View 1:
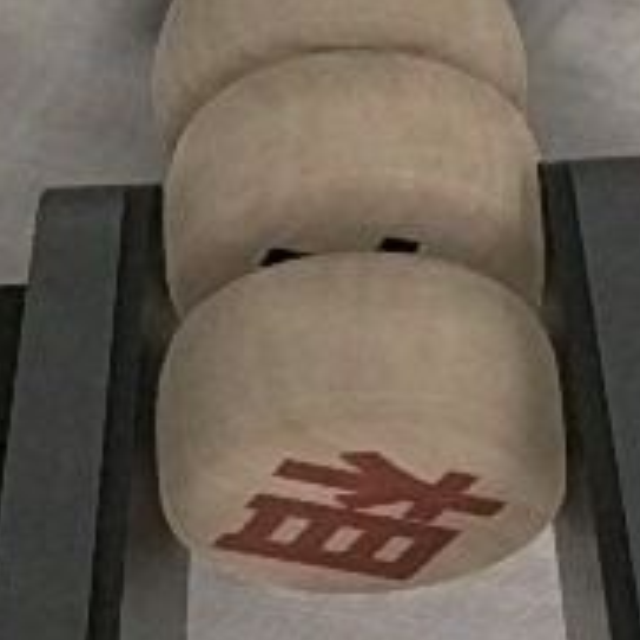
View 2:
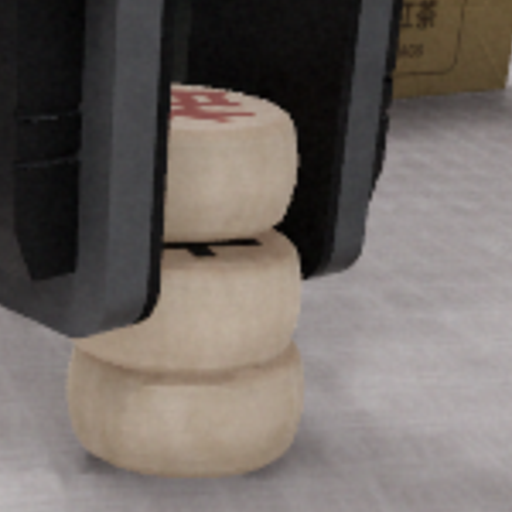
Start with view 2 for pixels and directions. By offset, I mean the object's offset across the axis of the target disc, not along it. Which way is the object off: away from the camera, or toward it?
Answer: away
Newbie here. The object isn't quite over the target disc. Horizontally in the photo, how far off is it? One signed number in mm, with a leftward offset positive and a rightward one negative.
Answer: +1 mm
